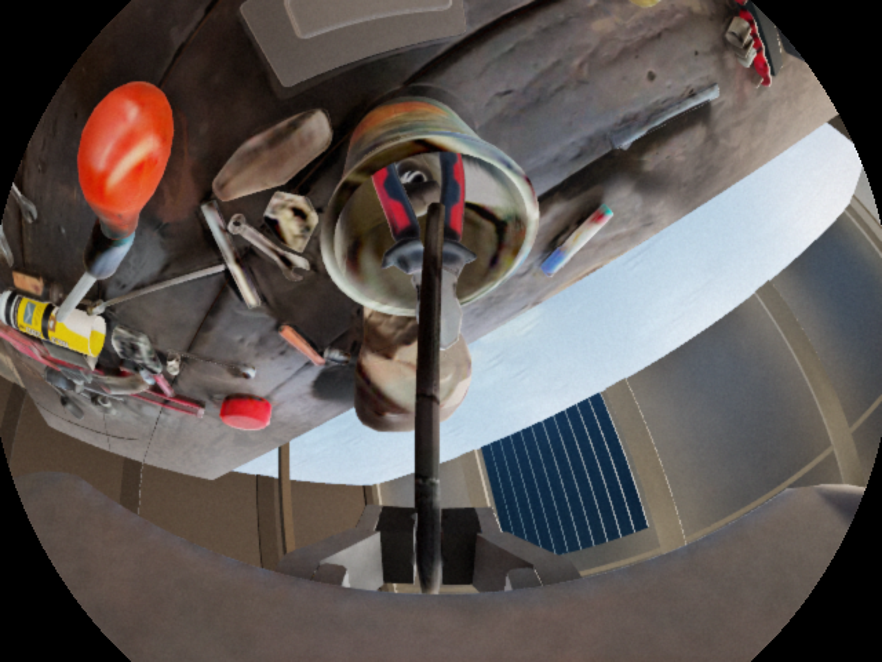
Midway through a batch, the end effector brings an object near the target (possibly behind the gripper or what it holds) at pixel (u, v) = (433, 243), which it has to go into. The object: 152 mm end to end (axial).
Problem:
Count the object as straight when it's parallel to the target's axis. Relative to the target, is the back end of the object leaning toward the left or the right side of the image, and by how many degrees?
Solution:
Toward the left side, 14 degrees
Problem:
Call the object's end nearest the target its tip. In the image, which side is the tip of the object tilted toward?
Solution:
Right
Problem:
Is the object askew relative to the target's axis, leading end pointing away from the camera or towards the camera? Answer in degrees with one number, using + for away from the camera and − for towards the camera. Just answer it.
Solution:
-10
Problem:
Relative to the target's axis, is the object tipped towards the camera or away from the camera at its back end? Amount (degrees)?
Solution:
away, 10 deg
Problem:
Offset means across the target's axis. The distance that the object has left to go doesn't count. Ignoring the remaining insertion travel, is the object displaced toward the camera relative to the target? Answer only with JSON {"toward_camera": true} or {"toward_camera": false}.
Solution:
{"toward_camera": true}
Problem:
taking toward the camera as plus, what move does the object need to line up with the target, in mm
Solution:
-22.1 mm
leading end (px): (436, 208)
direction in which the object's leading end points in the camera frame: [0.01, -0.92, 0.40]
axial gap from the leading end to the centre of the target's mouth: 4.0 mm
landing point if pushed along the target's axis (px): (434, 203)
